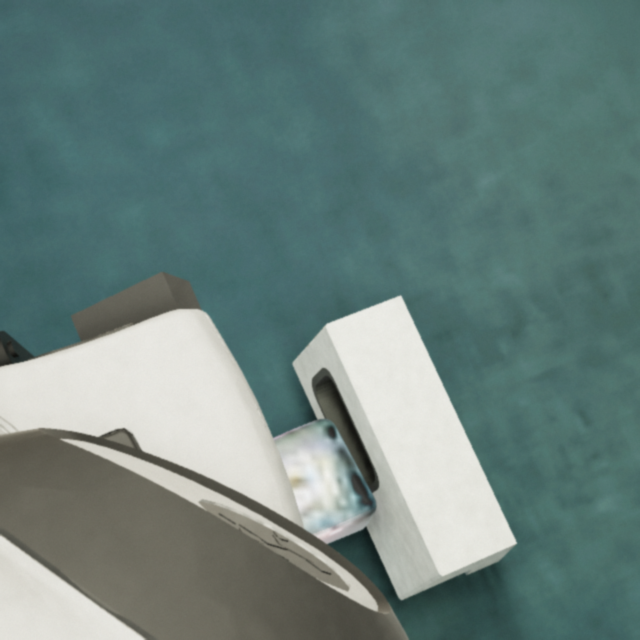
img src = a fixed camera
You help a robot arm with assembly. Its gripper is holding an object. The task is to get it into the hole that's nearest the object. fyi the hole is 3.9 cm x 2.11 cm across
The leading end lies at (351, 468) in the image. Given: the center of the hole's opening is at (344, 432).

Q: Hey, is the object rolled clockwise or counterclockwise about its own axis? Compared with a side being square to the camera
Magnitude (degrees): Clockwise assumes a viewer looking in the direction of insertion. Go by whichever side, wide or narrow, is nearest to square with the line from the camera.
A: Counterclockwise, 17°
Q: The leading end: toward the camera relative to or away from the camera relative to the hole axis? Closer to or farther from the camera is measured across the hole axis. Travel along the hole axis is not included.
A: Away
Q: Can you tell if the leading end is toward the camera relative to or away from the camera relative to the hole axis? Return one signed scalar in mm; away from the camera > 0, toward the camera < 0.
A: 3.1
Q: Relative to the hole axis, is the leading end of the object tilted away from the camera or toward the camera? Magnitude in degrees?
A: Away, 1°
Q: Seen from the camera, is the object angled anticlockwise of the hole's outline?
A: Yes
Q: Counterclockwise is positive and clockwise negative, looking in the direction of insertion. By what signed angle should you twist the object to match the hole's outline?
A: -11°
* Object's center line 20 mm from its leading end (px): (299, 490)
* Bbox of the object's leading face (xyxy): [323, 414, 382, 522]
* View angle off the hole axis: 70°
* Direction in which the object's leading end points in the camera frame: [0.87, -0.34, 0.36]
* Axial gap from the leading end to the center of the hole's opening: 1.3 mm
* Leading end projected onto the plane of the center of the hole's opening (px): (355, 467)
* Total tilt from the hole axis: 1°
